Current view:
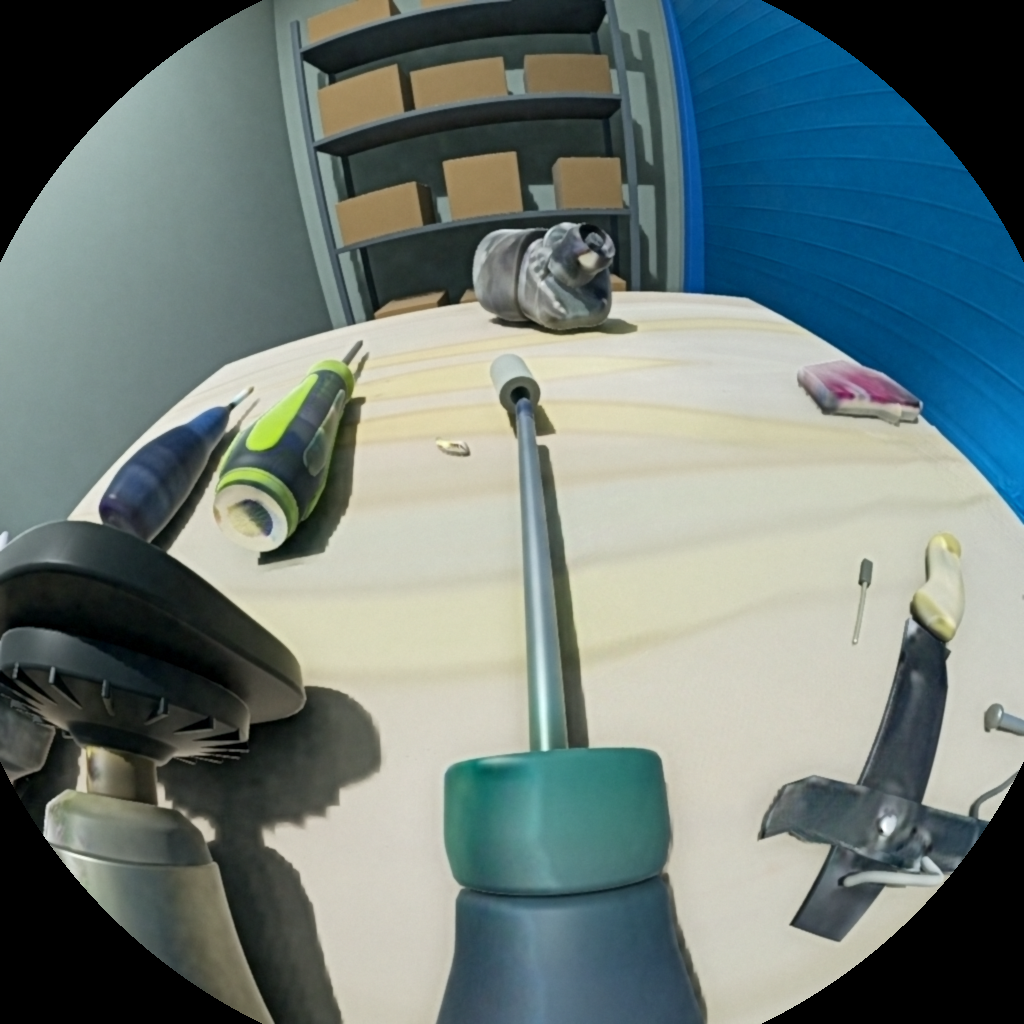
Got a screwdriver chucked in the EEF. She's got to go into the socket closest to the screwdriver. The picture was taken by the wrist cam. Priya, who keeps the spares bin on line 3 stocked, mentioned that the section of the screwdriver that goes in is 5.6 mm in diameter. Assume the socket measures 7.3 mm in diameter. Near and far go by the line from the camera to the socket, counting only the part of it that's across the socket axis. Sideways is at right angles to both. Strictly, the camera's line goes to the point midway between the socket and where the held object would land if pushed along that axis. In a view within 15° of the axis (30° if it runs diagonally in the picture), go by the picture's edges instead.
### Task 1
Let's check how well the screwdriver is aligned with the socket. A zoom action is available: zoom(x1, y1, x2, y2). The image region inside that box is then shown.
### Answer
zoom(470, 350, 570, 450)
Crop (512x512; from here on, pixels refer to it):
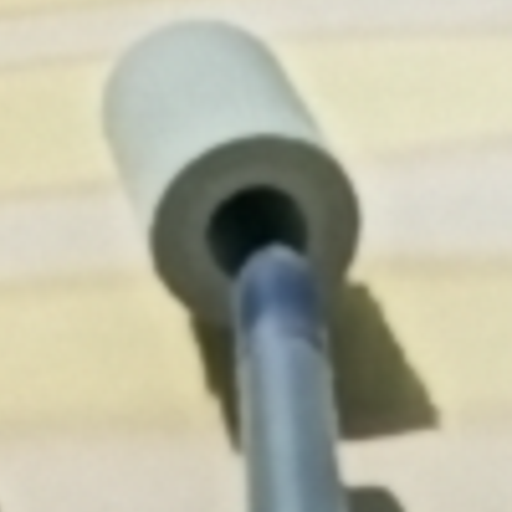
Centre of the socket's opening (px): [257, 233]
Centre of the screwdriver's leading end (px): [274, 268]
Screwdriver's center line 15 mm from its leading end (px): [283, 375]
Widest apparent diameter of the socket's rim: 107 px
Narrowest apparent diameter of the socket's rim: 94 px
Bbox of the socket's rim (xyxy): [205, 185, 308, 280]
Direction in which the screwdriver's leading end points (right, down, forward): [-0.01, -0.67, 0.74]
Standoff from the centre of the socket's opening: 6 mm
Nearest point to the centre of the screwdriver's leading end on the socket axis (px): [274, 267]
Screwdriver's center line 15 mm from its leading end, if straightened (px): [324, 370]
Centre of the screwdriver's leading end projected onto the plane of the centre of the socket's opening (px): [257, 233]

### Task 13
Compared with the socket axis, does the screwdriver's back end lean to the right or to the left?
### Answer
Left

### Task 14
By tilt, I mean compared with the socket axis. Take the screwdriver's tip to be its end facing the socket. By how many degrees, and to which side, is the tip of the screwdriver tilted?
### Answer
8.9° to the right

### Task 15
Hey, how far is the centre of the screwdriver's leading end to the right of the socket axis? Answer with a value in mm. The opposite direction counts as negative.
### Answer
0

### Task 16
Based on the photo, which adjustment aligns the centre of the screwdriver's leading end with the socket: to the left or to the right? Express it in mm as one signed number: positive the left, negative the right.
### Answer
0
